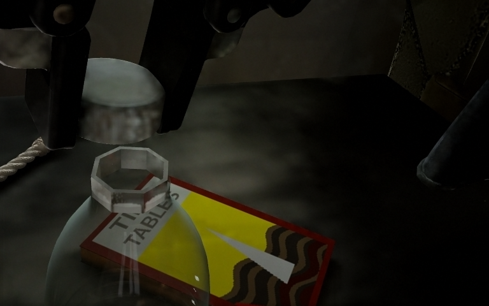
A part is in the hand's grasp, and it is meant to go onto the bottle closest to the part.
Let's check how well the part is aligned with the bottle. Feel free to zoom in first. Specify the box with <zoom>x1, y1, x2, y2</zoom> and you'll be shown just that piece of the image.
<zoom>30, 20, 250, 240</zoom>
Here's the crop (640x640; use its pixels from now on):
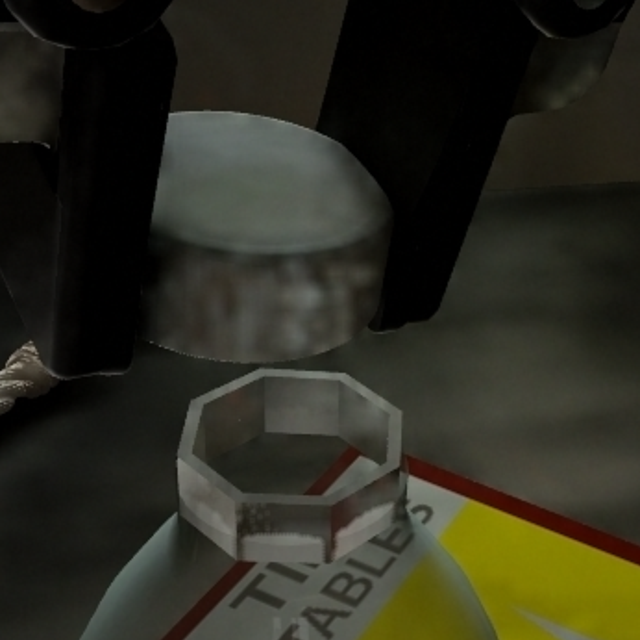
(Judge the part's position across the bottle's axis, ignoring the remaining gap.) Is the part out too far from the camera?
Yes
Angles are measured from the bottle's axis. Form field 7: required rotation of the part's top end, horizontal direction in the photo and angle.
Left, 5.5°
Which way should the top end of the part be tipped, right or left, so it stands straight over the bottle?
It should be tipped left.
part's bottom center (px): [235, 277]
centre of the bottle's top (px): [294, 432]
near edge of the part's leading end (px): [232, 364]
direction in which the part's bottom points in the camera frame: [-0.26, 0.78, 0.57]
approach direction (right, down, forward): [-0.16, 0.80, 0.58]
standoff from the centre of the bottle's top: 16.2 mm
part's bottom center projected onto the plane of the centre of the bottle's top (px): [237, 402]
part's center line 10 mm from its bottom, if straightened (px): [234, 191]
